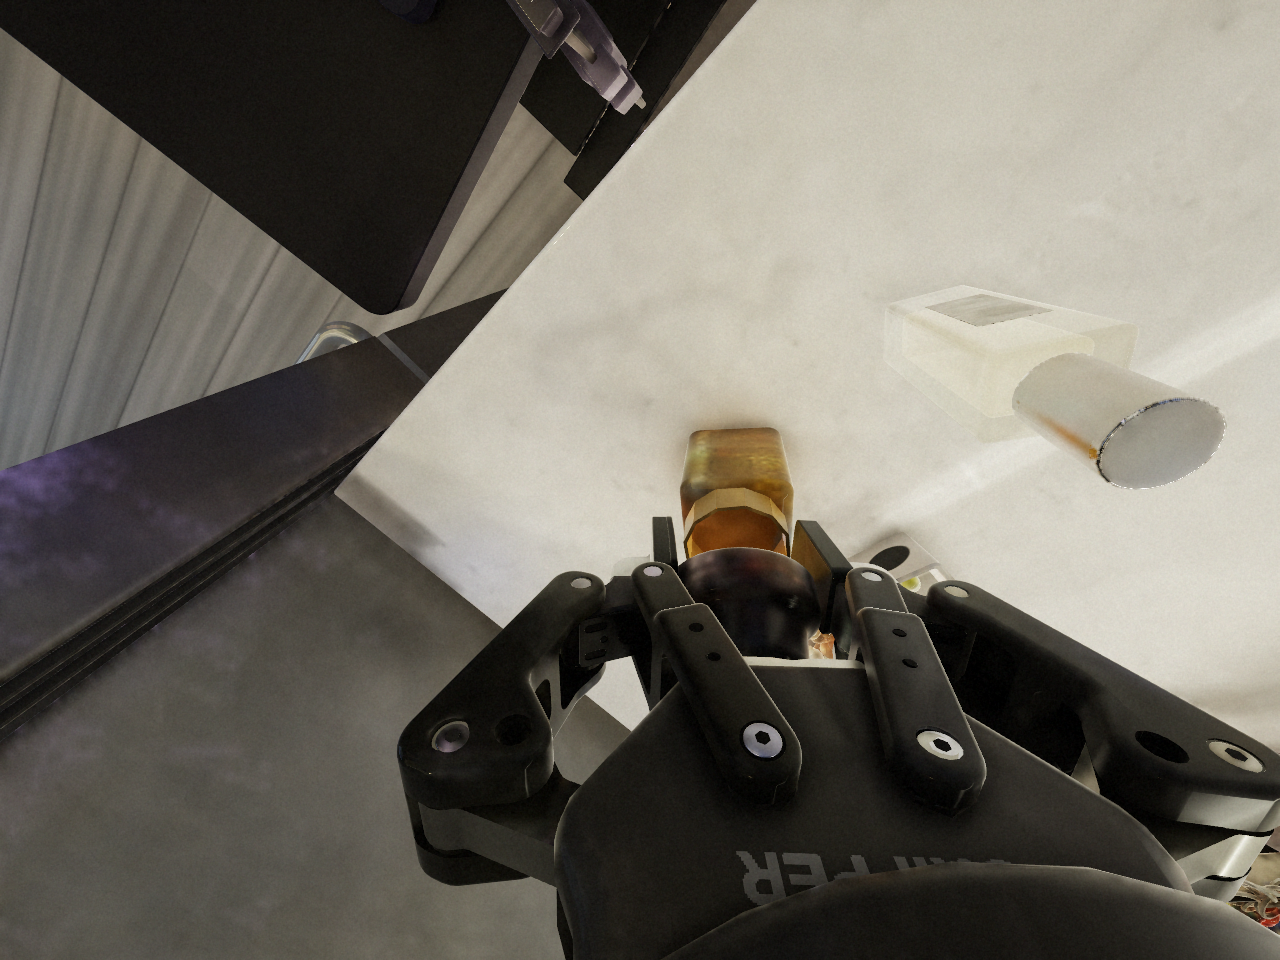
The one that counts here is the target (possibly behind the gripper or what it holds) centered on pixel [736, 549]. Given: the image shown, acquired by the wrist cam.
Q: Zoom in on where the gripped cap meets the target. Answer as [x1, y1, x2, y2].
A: [650, 410, 940, 700]
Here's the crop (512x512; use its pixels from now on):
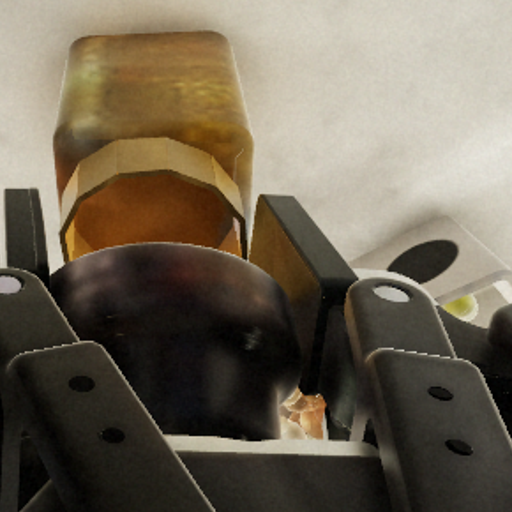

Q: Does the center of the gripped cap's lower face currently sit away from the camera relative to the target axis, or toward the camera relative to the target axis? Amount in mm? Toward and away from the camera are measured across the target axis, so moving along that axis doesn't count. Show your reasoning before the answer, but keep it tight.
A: Leading end at (156, 308), target at (152, 247)
Gap along the axis ≈ 22.0 mm
Pushed straight on, it lands at (152, 235)
Its miss has a component of 11.6 px toward the camera
Scale that way ≈ 3.87 px/mm
Offset = 11.6 / 3.87 = 3.0 mm
So: toward, 3.0 mm

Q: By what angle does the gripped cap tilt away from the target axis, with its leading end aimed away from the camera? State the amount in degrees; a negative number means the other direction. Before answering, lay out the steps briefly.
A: If it were straight, the gripped cap would be seen about 42° from end-on
It's seen about 57° from end-on
Its back end leans 57 - 42 = 15° away from the camera, so its leading end points toward the camera
So: -15

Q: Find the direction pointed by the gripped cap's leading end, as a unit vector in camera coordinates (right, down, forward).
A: [0.09, -0.70, 0.71]

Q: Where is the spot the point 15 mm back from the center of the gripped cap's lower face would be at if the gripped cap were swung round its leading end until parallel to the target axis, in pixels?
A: (160, 369)
